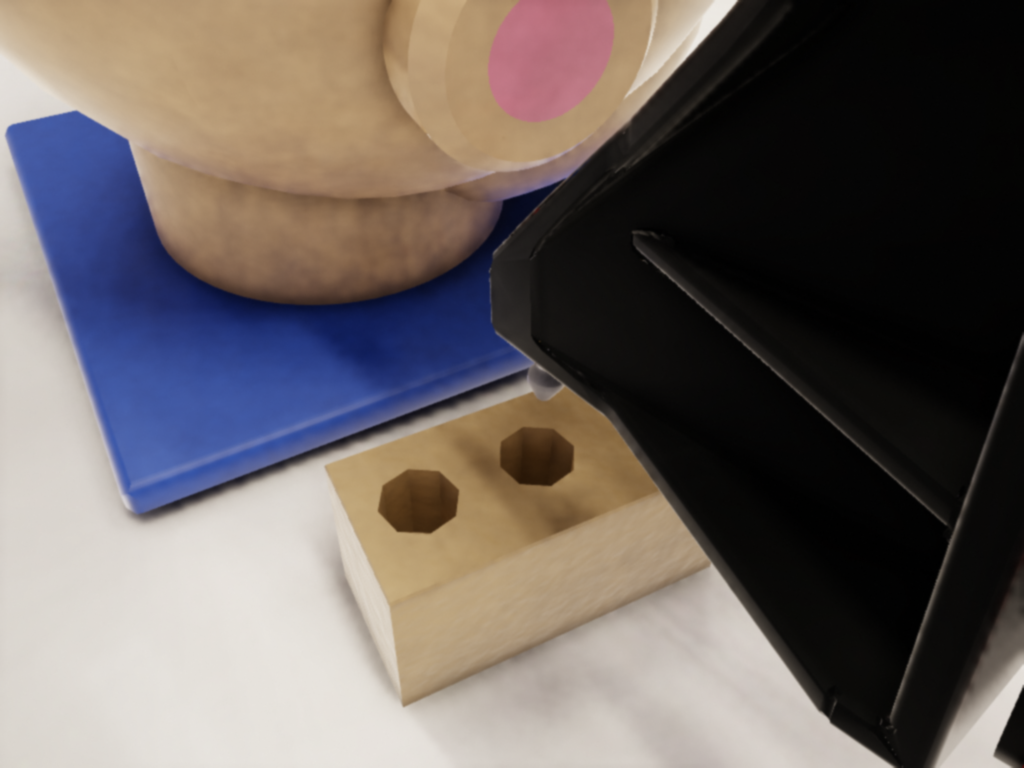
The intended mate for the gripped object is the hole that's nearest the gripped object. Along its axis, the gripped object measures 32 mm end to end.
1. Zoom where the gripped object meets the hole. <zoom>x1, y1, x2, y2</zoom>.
<zoom>450, 340, 670, 560</zoom>
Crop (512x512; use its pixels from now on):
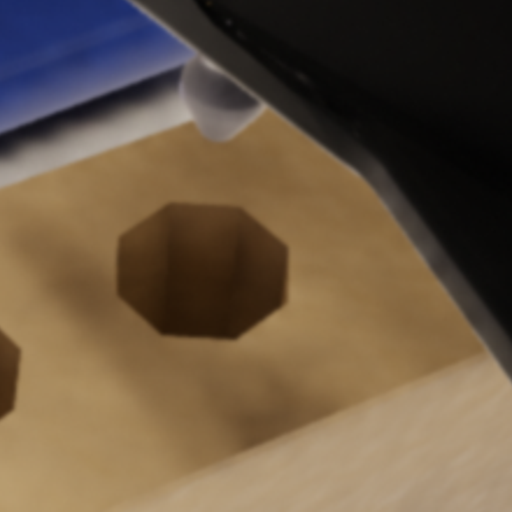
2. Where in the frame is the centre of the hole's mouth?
[202, 269]
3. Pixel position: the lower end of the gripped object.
[216, 132]
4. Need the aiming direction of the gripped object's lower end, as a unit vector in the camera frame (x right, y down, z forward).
[-0.11, 0.74, 0.66]
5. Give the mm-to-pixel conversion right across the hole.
13.2
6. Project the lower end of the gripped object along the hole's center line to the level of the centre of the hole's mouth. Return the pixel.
[203, 307]
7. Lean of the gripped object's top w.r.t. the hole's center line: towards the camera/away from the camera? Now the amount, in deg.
away, 5°
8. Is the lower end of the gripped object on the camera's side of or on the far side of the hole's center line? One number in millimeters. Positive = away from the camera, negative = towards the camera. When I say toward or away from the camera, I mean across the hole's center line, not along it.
-3.7
